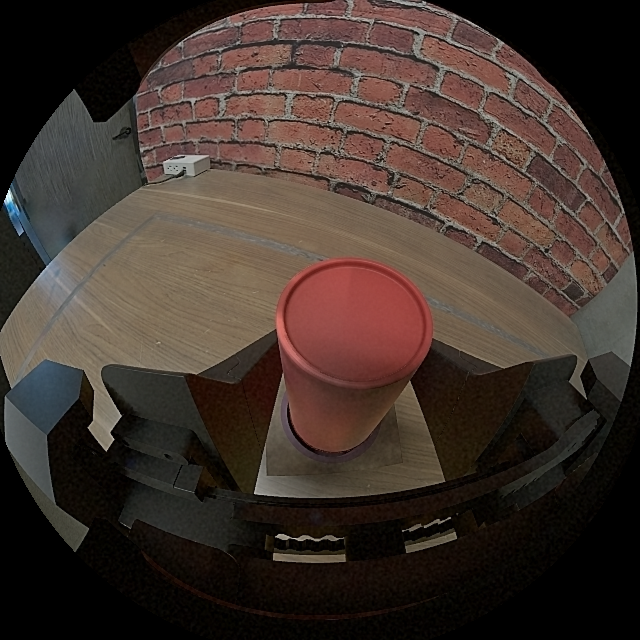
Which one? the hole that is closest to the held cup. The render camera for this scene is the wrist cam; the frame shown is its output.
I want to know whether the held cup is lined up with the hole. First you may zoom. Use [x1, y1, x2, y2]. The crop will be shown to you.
[230, 220, 480, 470]
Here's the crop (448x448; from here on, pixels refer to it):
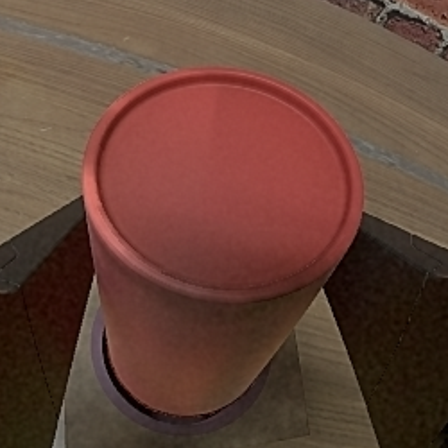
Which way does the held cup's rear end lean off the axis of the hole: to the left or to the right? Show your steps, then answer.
Leading end at (187, 339)
50 mm back along its center line: (194, 309)
If it were straight, that would be at (217, 309)
The difference has a component of 21.9 px to the left
At about 2.7 px/mm, that's 21.9 / 2.7 = 8.1 mm
Its rear end leans asin(8.1 / 50) = 9° that way, so its leading end points to the right
=> left
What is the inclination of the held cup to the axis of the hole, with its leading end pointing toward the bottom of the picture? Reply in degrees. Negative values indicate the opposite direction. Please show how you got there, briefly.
Leading end at (187, 339)
50 mm back along its center line: (194, 309)
If it were straight, that would be at (217, 309)
The difference has a component of 0.8 px toward the top of the picture
At about 2.64 px/mm, that's 0.8 / 2.64 = 0.3 mm
Its rear end leans asin(0.3 / 50) = 0° that way
=> 0
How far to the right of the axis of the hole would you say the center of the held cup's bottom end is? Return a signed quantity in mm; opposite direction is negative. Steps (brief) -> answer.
Leading end at (187, 339), hole at (185, 344)
Gap along the axis ≈ 7.7 mm
Pushed straight in, it lands at (183, 342)
Its miss has a component of 1.3 px to the left
Scale that way ≈ 2.03 px/mm
Offset = 1.3 / 2.03 = 0.6 mm
=> -0.6
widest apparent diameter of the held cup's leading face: 157 px
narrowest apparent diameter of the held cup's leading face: 149 px
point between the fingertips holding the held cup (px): (199, 213)
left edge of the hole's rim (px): (101, 340)
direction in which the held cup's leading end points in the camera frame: [0.00, 0.57, 0.82]
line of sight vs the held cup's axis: 13°
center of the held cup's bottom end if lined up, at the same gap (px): (188, 340)
